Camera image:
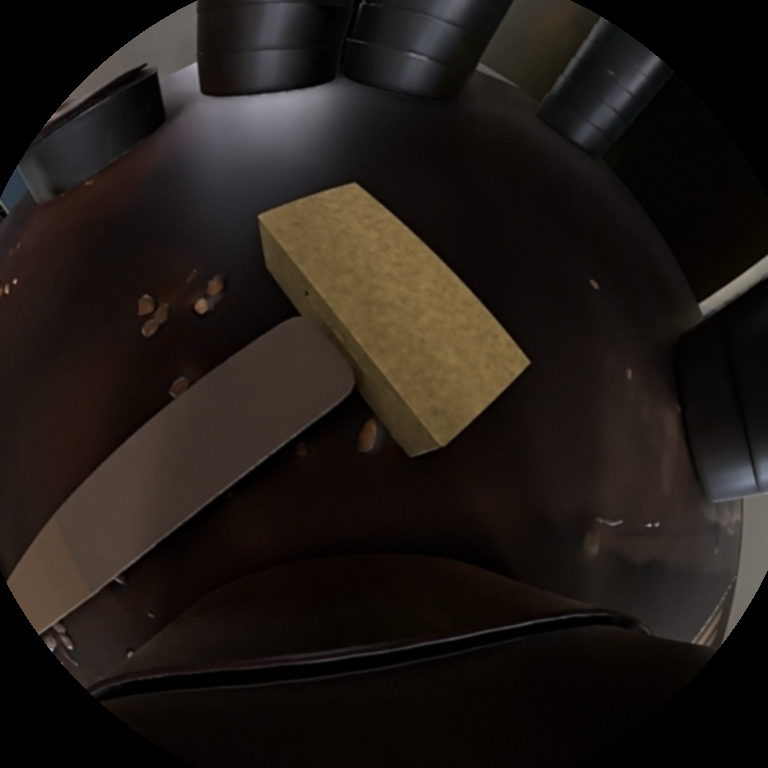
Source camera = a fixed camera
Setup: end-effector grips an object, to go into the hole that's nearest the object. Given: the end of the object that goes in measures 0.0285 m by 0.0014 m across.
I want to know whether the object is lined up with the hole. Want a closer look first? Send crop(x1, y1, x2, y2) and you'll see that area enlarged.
crop(60, 220, 470, 630)
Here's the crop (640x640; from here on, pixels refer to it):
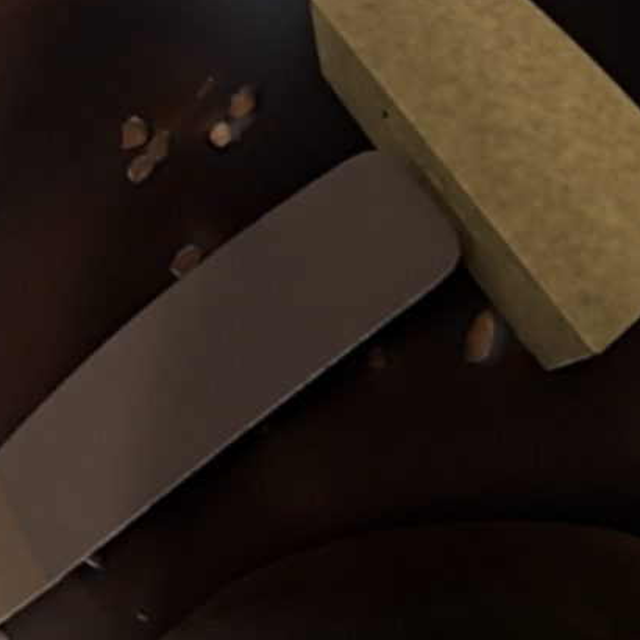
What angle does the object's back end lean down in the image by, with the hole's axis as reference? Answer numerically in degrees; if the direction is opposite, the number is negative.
+3
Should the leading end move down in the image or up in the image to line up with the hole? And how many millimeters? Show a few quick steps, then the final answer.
Leading end at (426, 193), hole at (428, 171)
Gap along the axis ≈ 2.4 mm
Pushed straight in, it lands at (438, 186)
Its miss has a component of 17.9 px down in the image
Scale that way ≈ 5.67 px/mm
Offset = 17.9 / 5.67 = 3.2 mm
Answer: Up, 3.2 mm
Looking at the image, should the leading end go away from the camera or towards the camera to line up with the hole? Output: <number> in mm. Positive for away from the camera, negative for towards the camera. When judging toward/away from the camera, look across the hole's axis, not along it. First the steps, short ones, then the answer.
Leading end at (426, 193), hole at (428, 171)
Gap along the axis ≈ 2.4 mm
Pushed straight in, it lands at (438, 186)
Its miss has a component of 1.2 px towards the camera
Scale that way ≈ 1.8 px/mm
Offset = 1.2 / 1.8 = 0.7 mm
Answer: +0.7
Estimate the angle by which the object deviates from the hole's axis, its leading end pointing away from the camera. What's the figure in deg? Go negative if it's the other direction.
-3
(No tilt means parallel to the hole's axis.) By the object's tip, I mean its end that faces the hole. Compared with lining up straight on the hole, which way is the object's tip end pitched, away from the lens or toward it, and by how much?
Toward the lens, 3°
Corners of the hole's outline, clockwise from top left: (383, 108), (481, 234), (478, 241), (383, 118)
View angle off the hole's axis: 72 degrees
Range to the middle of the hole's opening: 8.1 cm
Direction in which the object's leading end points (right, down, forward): [0.76, -0.57, 0.30]
